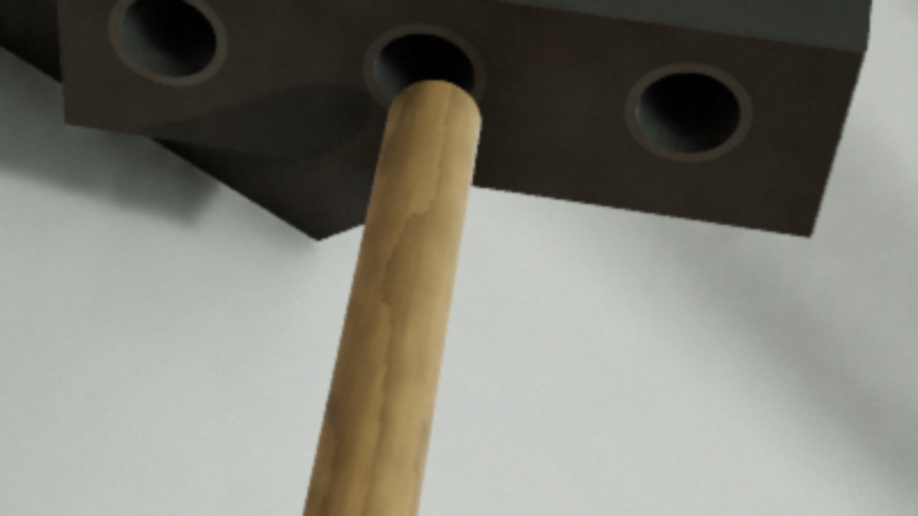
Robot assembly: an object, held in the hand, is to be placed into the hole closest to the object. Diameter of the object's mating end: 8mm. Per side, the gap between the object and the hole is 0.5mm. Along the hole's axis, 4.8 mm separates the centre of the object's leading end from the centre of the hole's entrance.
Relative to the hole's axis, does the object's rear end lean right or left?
right
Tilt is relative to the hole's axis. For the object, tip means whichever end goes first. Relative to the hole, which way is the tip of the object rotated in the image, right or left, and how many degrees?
Left, 2 degrees
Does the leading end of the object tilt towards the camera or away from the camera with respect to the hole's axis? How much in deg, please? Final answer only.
10 degrees away
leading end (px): (435, 114)
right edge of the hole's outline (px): (473, 86)
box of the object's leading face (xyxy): [389, 72, 481, 154]
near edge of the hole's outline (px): (434, 35)
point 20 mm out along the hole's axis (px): (385, 231)
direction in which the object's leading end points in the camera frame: [0.16, -0.69, 0.71]
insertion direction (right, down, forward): [0.21, -0.80, 0.57]
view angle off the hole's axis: 40 degrees
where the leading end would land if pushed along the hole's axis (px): (444, 78)
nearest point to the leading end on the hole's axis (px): (415, 110)
